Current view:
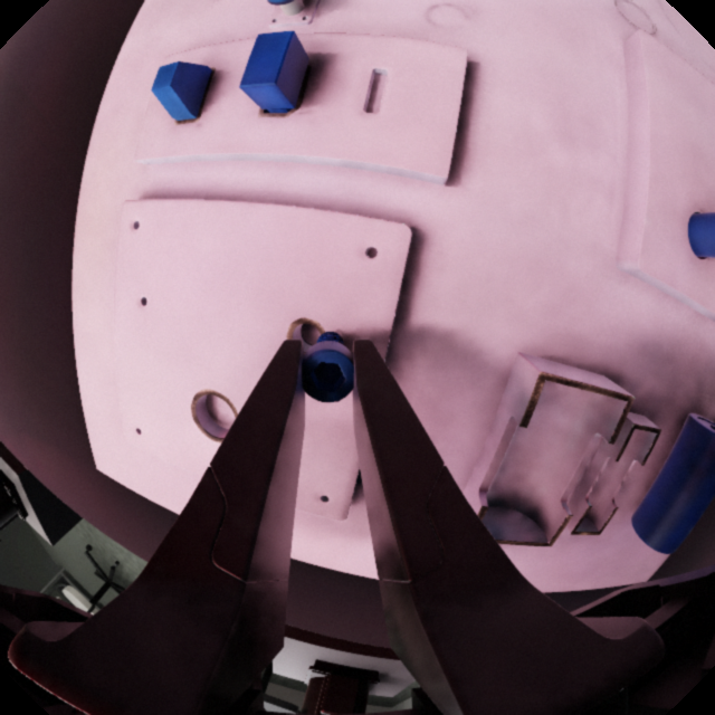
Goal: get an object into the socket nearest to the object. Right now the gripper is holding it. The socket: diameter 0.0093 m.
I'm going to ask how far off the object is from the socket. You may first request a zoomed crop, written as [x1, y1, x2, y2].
[280, 270, 400, 390]
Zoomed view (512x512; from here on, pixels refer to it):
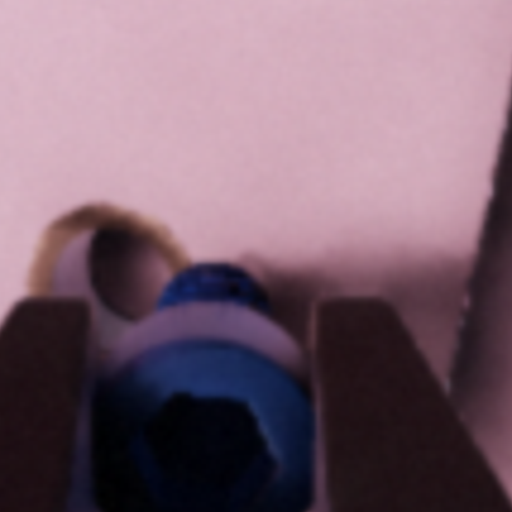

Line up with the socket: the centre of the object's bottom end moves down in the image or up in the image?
up

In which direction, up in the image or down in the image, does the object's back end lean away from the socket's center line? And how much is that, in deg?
down, 1°

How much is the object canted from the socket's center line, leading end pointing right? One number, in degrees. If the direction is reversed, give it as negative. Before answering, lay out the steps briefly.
Leading end at (214, 315)
20 mm back along its center line: (206, 407)
If it were straight, that would be at (134, 400)
The difference has a component of 70.2 px right
At about 17.26 px/mm, that's 70.2 / 17.26 = 4.1 mm
Its back end leans asin(4.1 / 20) = 12° that way, so its leading end points left
Answer: -12

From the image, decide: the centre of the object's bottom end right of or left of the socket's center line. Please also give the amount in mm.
right, 7.8 mm

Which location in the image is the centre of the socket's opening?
(111, 291)

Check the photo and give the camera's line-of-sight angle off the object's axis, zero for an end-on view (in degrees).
15°

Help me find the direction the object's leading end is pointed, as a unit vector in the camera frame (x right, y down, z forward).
[-0.06, -0.30, 0.95]

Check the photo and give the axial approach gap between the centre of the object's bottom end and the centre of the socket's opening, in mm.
1.4 mm

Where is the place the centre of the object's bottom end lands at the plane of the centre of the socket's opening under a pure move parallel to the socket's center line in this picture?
(218, 311)
